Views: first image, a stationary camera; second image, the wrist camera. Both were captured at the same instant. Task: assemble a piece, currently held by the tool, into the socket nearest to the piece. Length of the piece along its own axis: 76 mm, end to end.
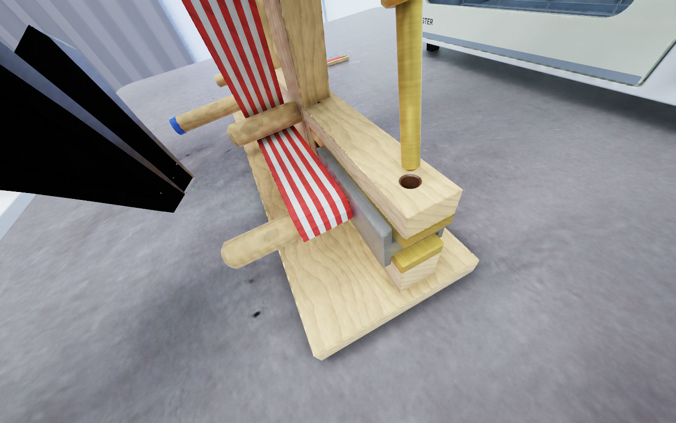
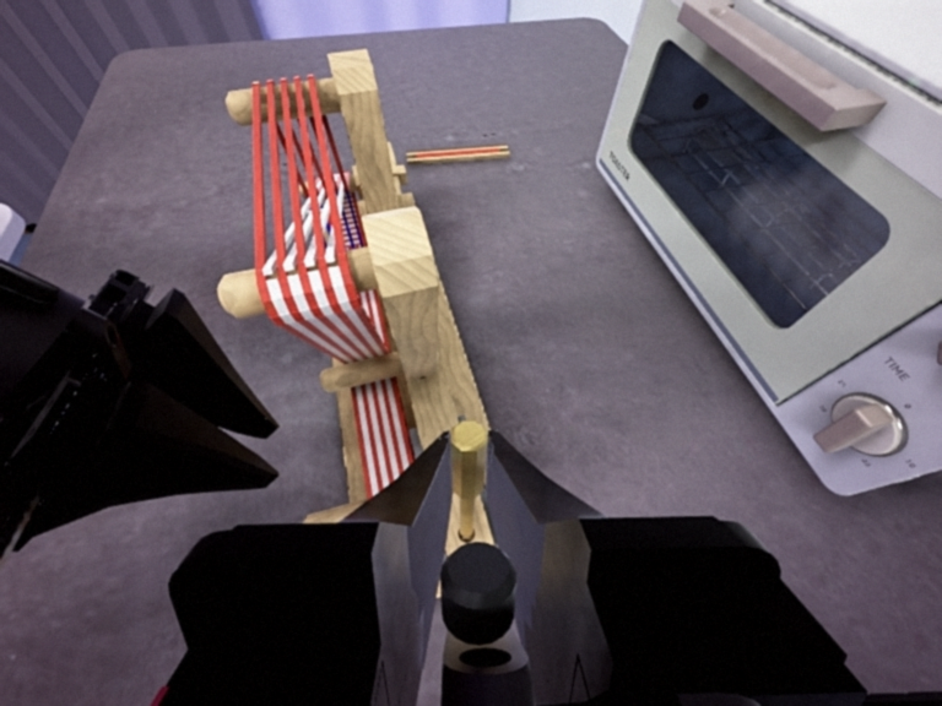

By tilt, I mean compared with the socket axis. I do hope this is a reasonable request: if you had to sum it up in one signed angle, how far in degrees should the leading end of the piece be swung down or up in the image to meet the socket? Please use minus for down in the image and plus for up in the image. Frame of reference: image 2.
+14°

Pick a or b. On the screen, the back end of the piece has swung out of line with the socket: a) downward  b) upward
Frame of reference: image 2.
b
